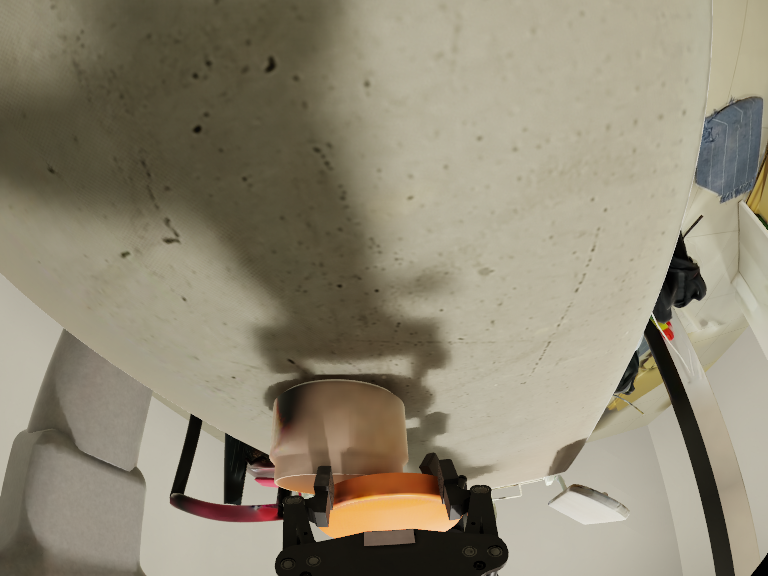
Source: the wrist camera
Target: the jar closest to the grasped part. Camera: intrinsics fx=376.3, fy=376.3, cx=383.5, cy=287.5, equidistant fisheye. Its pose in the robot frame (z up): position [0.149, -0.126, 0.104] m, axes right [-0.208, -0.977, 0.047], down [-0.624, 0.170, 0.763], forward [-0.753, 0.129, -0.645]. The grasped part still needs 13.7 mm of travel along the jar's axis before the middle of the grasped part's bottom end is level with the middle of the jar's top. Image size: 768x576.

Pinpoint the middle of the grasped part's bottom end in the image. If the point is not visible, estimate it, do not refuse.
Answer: x=388, y=505
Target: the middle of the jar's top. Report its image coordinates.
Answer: x=338, y=486
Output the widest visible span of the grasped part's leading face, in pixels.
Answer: 144
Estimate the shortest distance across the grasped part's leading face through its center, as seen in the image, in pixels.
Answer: 56
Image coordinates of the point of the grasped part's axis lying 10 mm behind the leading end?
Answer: x=389, y=519
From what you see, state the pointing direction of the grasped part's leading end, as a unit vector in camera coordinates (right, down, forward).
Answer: [-0.06, -0.55, 0.83]
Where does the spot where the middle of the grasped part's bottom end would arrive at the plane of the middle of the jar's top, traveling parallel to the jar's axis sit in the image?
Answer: x=387, y=484
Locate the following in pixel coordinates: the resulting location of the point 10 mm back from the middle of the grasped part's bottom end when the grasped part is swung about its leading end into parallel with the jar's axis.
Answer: x=389, y=520
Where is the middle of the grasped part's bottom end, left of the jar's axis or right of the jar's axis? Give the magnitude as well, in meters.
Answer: 0.0311 m right
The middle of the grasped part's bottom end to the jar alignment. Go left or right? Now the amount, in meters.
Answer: 0.0311 m left
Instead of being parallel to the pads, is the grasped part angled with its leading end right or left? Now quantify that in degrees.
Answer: 0°
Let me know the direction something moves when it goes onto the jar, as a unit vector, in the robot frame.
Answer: [0.00, 0.00, -1.00]
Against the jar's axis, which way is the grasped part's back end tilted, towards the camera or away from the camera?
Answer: Towards
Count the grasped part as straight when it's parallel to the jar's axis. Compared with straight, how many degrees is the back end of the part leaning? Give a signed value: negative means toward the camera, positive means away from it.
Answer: -16°
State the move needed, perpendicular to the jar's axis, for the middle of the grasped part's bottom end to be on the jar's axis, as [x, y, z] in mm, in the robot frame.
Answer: [5.4, 30.7, 0.0]
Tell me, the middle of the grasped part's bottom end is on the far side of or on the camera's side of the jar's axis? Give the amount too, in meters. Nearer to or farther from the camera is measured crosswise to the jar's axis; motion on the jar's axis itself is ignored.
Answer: Unclear from this view: somewhere between 0.0070 m to the camera's side and 0.0080 m to the far side. I'd look again from closer, or from another side.
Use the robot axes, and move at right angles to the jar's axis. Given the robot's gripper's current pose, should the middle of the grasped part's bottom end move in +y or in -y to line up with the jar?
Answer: +y
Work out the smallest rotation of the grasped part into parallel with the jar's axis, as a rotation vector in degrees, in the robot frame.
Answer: [-4, -16, 0]
